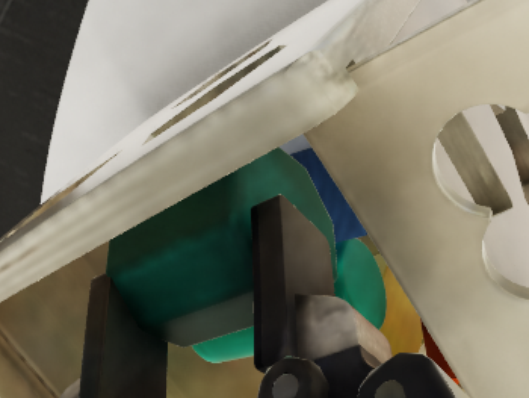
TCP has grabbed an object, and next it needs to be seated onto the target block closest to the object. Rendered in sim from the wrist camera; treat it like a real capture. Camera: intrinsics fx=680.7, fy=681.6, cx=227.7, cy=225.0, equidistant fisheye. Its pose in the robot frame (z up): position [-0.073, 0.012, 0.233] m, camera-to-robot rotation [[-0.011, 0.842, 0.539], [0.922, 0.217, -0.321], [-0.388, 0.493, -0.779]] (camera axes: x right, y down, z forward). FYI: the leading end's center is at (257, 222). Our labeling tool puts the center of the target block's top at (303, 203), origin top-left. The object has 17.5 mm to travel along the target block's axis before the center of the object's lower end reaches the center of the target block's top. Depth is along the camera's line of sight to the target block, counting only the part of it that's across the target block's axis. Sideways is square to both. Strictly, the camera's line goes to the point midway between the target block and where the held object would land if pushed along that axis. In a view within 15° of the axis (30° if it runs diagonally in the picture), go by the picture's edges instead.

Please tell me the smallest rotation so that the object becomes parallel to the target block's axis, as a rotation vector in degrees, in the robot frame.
[-6, 9, 0]

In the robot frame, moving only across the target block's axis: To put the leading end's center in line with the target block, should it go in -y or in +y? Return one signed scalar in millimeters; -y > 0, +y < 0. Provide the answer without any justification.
-7.1

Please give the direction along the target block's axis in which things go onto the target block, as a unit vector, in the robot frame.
[0.00, 0.00, -1.00]

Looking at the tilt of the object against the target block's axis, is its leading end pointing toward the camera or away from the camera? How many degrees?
Away, 6°

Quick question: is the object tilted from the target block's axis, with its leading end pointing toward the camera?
No

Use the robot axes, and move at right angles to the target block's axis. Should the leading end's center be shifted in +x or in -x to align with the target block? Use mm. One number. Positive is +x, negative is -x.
1.9

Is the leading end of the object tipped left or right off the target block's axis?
Right

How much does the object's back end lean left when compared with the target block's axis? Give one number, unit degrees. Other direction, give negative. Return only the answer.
10

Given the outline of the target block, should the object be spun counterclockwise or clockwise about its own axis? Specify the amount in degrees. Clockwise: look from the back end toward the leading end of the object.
Clockwise, 8°

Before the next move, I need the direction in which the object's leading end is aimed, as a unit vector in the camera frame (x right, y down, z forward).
[0.48, -0.32, 0.82]

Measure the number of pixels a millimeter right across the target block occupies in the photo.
3.6

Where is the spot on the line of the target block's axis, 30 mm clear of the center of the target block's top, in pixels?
(266, 260)

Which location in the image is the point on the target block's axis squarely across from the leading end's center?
(282, 234)

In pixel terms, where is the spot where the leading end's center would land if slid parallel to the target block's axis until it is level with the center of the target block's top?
(279, 192)
